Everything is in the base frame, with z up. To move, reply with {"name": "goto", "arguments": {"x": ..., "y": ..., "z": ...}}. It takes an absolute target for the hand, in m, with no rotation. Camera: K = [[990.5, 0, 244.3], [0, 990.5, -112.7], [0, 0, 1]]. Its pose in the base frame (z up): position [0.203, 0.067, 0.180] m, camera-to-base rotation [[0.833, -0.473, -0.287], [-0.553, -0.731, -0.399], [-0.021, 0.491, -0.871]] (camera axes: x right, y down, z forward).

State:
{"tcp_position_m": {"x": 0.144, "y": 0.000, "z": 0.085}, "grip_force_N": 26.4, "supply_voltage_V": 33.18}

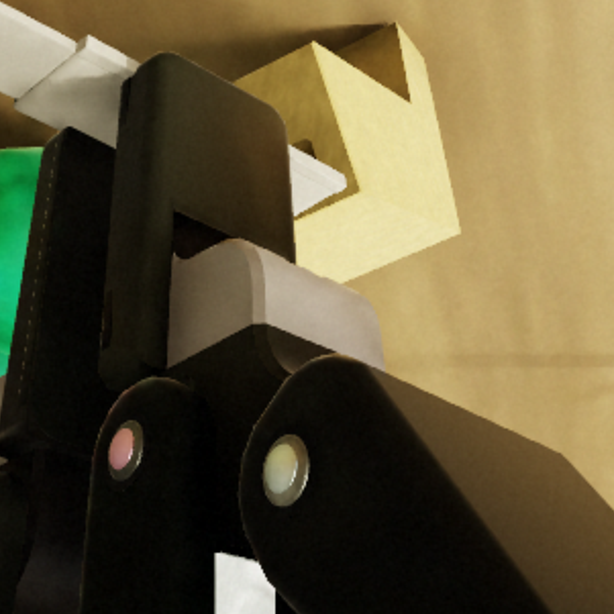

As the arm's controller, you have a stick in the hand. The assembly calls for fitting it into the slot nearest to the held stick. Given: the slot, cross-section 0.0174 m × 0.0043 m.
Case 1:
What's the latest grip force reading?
26.4 N
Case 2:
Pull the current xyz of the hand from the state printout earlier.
{"x": 0.144, "y": 0.000, "z": 0.085}
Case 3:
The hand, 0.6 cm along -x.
{"name": "goto", "arguments": {"x": 0.138, "y": 0.000, "z": 0.085}}
